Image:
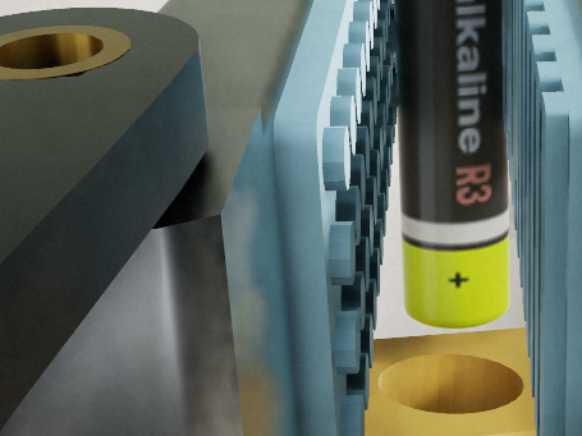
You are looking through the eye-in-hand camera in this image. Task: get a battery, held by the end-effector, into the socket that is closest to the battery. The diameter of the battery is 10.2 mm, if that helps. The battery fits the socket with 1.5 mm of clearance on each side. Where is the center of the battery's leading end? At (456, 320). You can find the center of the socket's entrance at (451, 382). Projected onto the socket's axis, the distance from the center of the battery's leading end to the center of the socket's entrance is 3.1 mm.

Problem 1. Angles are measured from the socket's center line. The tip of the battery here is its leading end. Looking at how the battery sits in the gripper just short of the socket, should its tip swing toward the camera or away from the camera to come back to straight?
Its tip should swing 2.5° toward the camera.
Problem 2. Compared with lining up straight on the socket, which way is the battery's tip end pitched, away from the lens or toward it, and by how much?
Away from the lens, 2.5°
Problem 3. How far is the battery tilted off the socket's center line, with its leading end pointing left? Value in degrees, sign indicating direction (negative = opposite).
-3.3
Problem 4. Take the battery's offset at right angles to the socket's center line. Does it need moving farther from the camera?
No.
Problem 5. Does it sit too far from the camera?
Yes.
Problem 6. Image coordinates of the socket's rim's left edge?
(378, 379)
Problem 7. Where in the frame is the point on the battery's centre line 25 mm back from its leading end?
(451, 67)
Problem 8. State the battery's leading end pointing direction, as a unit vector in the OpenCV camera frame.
[0.01, 0.97, 0.24]
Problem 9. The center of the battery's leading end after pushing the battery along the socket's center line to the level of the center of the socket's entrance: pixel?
(455, 350)
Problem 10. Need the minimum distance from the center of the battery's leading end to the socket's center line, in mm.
8 mm
